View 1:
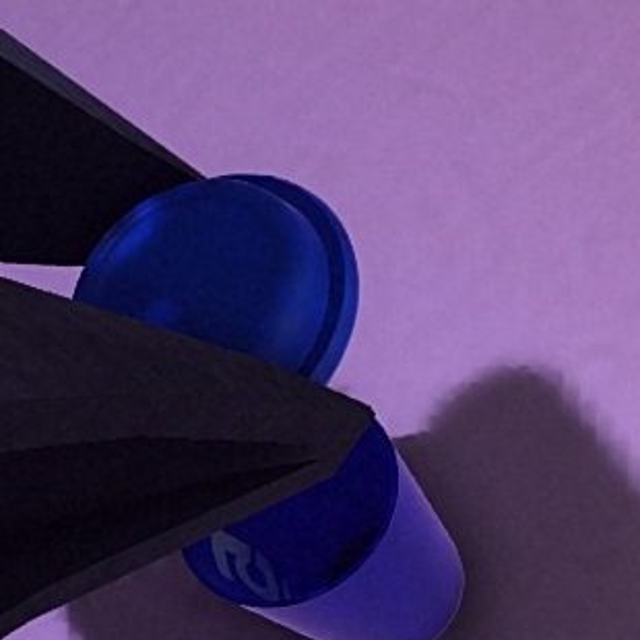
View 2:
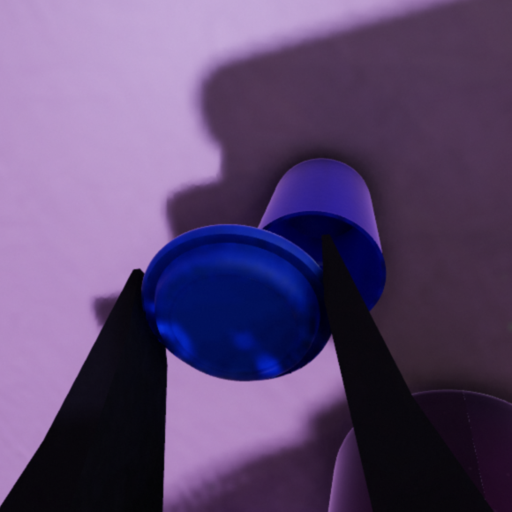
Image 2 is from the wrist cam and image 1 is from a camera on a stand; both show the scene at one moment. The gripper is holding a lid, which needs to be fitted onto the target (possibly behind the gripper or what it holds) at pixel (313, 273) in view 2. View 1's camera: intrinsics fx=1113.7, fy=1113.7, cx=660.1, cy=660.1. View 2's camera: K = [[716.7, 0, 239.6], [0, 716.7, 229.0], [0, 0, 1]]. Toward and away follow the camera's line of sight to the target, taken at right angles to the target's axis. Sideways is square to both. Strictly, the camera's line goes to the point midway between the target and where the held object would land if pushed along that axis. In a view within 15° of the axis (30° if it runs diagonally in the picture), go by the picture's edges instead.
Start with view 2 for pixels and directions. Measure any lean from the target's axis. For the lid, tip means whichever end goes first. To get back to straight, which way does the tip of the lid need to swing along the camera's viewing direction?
Away from the camera

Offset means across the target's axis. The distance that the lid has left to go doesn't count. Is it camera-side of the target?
Yes.

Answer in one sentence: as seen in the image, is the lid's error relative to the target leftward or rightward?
Its error is leftward.

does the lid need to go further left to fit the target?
no

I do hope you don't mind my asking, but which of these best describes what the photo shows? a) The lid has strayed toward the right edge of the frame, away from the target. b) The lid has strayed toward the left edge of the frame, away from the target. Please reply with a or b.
b
